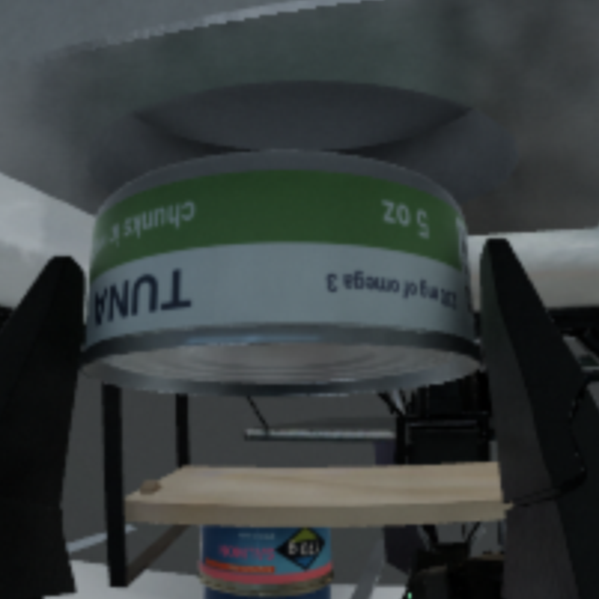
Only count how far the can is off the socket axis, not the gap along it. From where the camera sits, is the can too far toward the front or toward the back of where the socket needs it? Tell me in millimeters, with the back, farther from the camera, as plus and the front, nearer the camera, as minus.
+21 mm
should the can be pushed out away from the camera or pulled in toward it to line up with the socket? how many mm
pulled in toward the camera, 21 mm
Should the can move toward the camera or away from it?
toward
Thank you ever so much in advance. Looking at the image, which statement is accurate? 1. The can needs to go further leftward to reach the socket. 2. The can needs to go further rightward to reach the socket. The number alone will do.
2
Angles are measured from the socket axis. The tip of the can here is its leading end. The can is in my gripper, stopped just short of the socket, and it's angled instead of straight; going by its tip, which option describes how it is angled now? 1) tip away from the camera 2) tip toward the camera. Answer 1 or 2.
1
